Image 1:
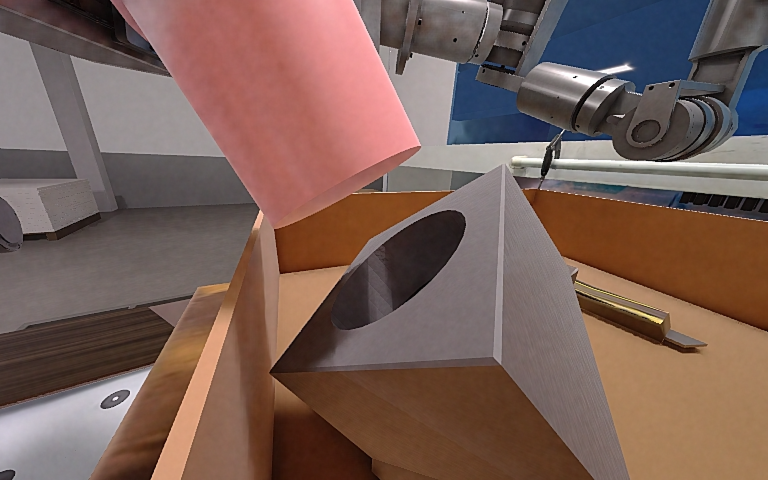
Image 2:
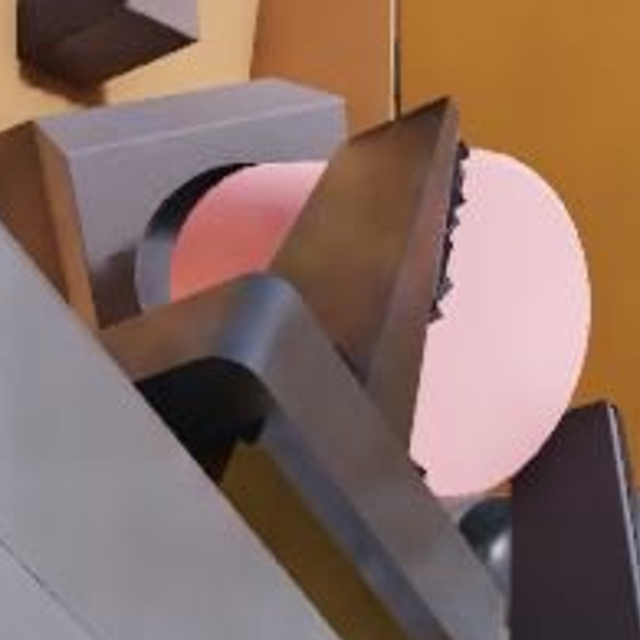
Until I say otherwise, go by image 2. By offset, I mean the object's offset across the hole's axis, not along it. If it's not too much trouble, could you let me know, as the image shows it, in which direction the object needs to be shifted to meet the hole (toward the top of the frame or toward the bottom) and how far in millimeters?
Toward the bottom of the frame, 6 mm

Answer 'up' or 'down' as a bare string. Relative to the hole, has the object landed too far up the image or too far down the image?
up

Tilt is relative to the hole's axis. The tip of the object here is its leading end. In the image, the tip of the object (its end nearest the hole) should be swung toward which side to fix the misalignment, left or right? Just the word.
right

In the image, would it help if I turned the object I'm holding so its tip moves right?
Yes

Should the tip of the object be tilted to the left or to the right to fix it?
The tip should be tilted to the right.

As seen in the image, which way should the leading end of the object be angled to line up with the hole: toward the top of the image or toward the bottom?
top
